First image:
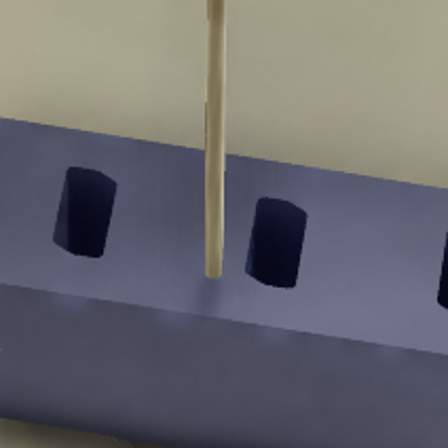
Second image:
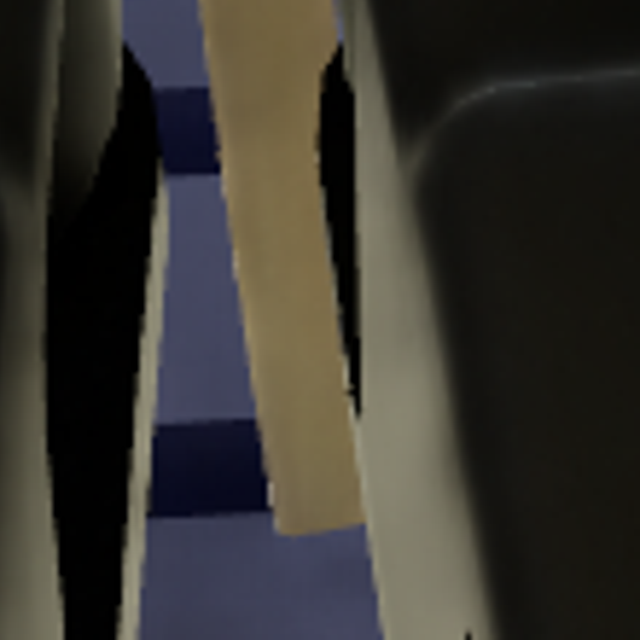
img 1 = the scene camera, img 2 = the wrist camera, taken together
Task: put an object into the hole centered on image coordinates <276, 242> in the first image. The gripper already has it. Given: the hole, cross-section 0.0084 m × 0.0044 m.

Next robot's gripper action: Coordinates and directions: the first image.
Twist the object 6 degrees clockwise, as seen from its top. Shift the object 5.1 mm to the right and 4.8 mm away from the viewer. Then push it straight in.
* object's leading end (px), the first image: (214, 253)
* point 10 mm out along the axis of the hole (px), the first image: (283, 183)
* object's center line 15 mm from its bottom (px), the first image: (219, 157)
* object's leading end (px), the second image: (330, 516)
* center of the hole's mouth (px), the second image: (219, 467)
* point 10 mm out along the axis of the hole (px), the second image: (213, 385)
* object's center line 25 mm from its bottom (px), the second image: (313, 308)
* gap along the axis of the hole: 5.8 mm
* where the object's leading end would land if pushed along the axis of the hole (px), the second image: (332, 562)
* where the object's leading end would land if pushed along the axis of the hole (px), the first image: (212, 286)
